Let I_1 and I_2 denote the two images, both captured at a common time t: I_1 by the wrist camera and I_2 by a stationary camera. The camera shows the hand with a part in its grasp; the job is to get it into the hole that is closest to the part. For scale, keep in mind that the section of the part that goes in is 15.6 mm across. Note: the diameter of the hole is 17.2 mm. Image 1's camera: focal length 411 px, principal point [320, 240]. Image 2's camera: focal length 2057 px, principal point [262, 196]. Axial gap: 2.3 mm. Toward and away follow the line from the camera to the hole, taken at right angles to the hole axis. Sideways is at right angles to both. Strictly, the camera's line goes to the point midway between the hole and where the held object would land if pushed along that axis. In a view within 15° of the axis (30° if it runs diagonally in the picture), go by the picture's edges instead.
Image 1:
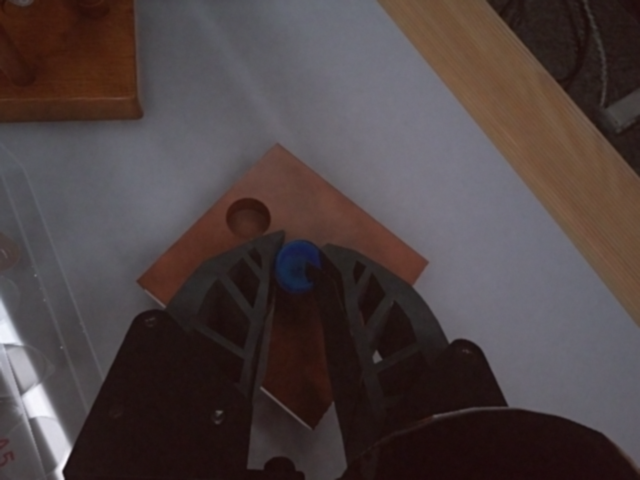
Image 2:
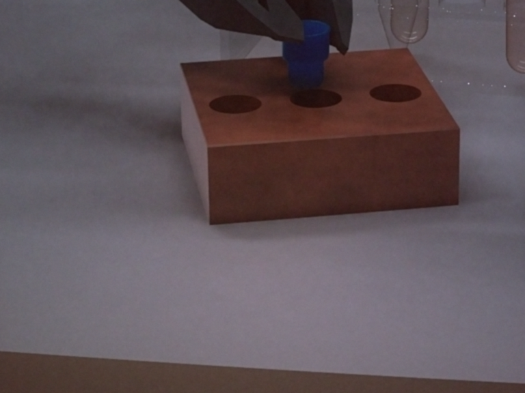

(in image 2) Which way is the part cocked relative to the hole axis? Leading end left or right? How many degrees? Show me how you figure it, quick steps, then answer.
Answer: Leading end at [305, 83]
10 mm back along its center line: [305, 55]
If it were straight, that would be at [305, 55]
The difference has a component of 0.1 px right
At about 3.04 px/mm, that's 0.1 / 3.04 = 0.0 mm
Its top leans asin(0.0 / 10) = 0° that way
Answer: 0 deg

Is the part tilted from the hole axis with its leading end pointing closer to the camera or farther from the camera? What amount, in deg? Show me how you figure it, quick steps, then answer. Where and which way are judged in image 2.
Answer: Leading end at [305, 83]
10 mm back along its center line: [305, 55]
If it were straight, that would be at [305, 55]
The difference has a component of 0.1 px closer to the camera
At about 1.02 px/mm, that's 0.1 / 1.02 = 0.1 mm
Its top leans asin(0.1 / 10) = 1° that way, so its leading end points farther from the camera
Answer: farther, 1 deg

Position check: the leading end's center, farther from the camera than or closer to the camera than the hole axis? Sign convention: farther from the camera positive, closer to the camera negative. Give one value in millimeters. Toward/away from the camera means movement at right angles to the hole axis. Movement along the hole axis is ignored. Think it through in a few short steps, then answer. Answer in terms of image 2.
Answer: Image 2: leading end at [305, 83], hole at [315, 98]
Image 1: leading end at [293, 278], hole at [301, 261]
Let g be the gap along the axis, d the offset away from image 2's camera, and s the offset to the right in image 2
s ≈ -3.2 mm
In image 2 it looks 4.9 mm out along the axis: 0.93 g + 0.35 d = 4.9
In image 1 it looks -7.2 mm out along the axis: 0.31 g - 0.88 d + 0.36 s = -7.2
Solving: g = 2.4 mm, d = 7.7 mm
Answer: 7.7
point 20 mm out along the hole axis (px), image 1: [310, 244]
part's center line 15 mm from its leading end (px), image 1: [298, 267]
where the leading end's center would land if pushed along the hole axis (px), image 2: [306, 90]
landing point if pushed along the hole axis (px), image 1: [292, 280]
